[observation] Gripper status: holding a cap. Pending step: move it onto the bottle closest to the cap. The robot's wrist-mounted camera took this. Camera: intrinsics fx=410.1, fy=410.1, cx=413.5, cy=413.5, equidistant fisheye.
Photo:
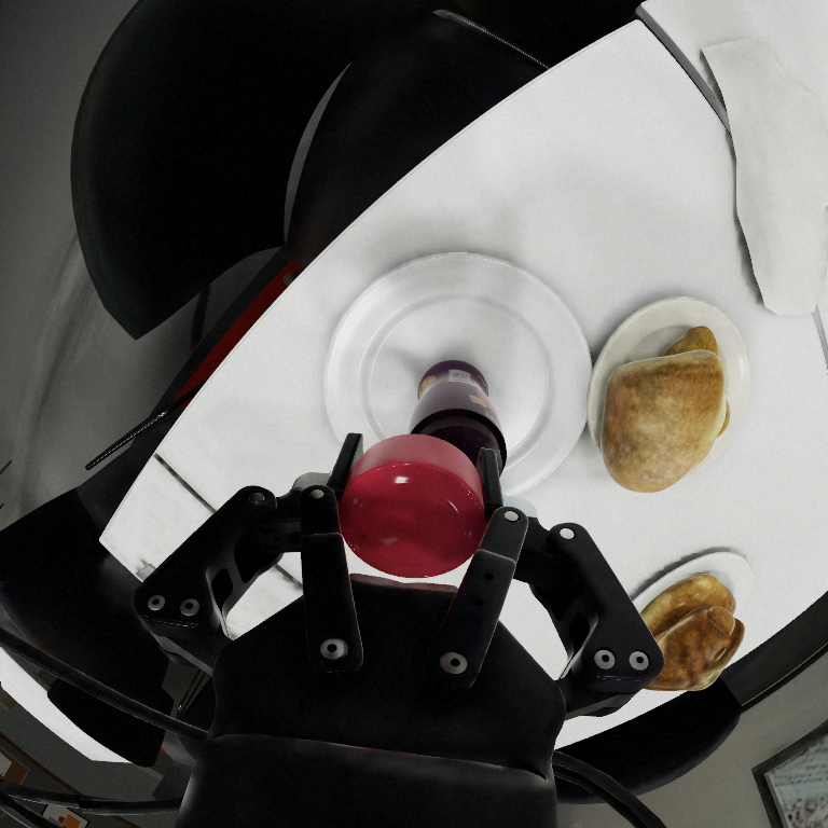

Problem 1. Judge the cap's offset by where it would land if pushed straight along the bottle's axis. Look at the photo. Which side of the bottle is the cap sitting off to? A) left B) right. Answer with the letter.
A
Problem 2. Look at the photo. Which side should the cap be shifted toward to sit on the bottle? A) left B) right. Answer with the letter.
B
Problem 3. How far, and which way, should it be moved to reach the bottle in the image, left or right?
16.3 mm right
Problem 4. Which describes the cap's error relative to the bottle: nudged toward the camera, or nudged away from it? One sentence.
It's nudged toward the camera.
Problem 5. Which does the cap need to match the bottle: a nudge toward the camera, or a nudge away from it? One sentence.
It needs a nudge away from the camera.
